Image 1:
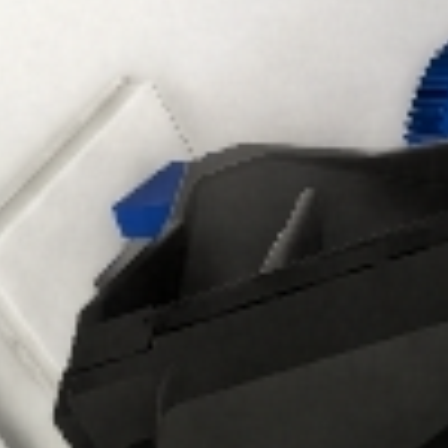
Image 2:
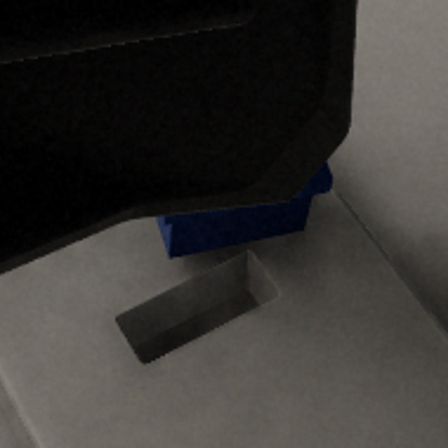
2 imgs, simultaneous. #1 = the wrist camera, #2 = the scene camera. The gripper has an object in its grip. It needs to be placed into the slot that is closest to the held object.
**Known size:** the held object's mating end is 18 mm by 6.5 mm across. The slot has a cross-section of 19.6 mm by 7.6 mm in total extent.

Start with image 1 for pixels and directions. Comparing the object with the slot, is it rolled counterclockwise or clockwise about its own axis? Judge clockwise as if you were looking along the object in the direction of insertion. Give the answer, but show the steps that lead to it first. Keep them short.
Across its leading end, its midline runs from (141, 183) to (153, 213)
Matched to the slot, that would run from (139, 185) to (155, 211)
So it's rolled about 13° clockwise
=> clockwise
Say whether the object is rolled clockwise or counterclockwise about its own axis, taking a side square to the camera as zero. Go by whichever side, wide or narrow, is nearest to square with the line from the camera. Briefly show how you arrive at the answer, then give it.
Across its leading end, its midline runs from (141, 183) to (153, 213)
Square to the camera, that would run from (148, 181) to (146, 215)
So it's rolled about 31° counterclockwise
=> counterclockwise
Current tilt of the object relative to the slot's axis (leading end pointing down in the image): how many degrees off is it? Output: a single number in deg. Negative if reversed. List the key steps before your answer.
Leading end at (147, 198)
10 mm back along its center line: (185, 200)
If it were straight, that would be at (183, 203)
The difference has a component of 3.9 px up in the image
At about 5.46 px/mm, that's 3.9 / 5.46 = 0.7 mm
Its rear end leans asin(0.7 / 10) = 4° that way, so its leading end points down in the image
=> +4
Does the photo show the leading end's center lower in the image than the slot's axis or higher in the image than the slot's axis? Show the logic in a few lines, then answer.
Leading end at (147, 198), slot at (134, 261)
Gap along the axis ≈ 0.8 mm
Pushed straight in, it lands at (144, 198)
Its miss has a component of 63.7 px up in the image
Scale that way ≈ 5.3 px/mm
Offset = 63.7 / 5.3 = 12.0 mm
=> higher
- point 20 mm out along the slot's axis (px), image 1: (208, 277)
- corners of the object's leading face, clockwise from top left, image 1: (111, 207), (171, 161), (181, 190), (122, 237)
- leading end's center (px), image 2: (230, 224)
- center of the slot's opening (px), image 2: (198, 305)
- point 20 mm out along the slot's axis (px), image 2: (195, 217)
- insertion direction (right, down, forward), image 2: [0.00, 0.47, 0.88]
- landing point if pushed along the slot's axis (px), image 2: (230, 227)
